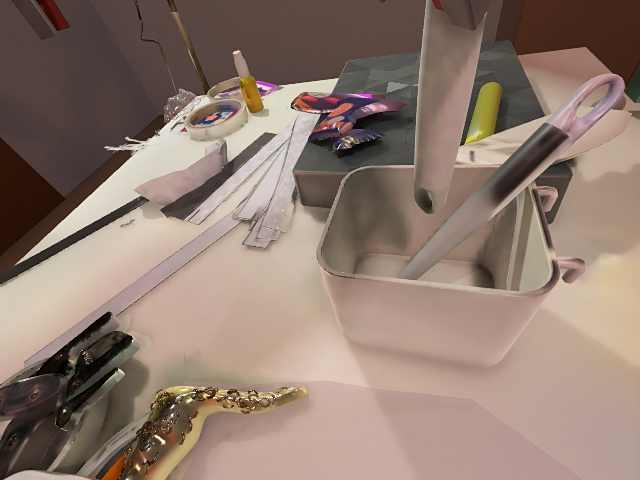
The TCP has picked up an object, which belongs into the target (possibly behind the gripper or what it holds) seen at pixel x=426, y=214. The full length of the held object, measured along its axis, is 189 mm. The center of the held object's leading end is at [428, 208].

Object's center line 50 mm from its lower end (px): [439, 124]
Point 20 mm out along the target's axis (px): [429, 179]
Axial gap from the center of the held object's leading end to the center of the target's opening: 3.0 mm
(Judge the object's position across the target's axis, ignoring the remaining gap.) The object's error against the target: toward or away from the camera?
Away
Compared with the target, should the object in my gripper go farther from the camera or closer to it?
It should go closer to the camera.
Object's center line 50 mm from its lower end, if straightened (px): [438, 95]
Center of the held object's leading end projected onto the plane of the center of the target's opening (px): [427, 213]
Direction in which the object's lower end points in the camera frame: [0.25, 0.42, 0.87]
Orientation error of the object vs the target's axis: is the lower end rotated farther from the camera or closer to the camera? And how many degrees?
Farther, 17°
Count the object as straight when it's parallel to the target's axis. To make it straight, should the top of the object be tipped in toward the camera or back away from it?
It should be tipped 17 degrees back away from the camera.
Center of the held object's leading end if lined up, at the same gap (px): [427, 209]
